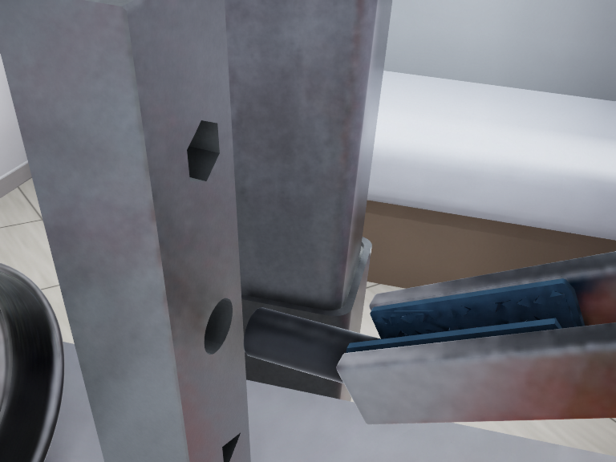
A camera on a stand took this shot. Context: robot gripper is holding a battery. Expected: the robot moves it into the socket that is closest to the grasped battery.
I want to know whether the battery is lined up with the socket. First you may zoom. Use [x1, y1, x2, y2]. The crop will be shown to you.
[160, 180, 390, 410]
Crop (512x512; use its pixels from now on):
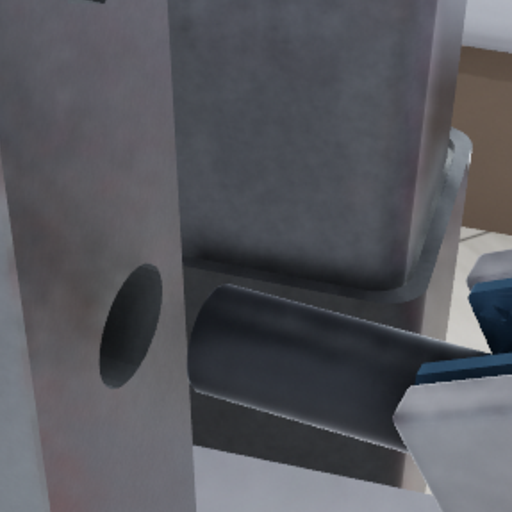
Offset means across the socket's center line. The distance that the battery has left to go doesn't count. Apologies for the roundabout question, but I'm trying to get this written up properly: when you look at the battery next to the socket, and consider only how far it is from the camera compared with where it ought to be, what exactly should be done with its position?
Move it closer to the camera
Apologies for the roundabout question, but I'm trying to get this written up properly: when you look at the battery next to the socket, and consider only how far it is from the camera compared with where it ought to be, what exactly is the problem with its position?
It's too far from the camera
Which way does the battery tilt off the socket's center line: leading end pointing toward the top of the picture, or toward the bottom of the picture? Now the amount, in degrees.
2° down
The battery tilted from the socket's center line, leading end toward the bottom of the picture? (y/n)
yes
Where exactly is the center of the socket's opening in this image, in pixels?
(131, 325)
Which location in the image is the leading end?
(200, 334)
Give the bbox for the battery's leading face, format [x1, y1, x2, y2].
[176, 282, 222, 385]
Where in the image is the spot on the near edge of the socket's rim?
(106, 318)
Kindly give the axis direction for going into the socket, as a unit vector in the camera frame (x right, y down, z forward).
[-0.92, -0.24, 0.31]
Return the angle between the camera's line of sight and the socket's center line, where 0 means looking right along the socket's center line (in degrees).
67
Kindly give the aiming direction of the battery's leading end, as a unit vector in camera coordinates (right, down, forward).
[-0.93, -0.21, 0.31]
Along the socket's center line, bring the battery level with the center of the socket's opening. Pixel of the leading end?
(148, 318)
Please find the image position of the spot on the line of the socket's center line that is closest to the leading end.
(183, 342)
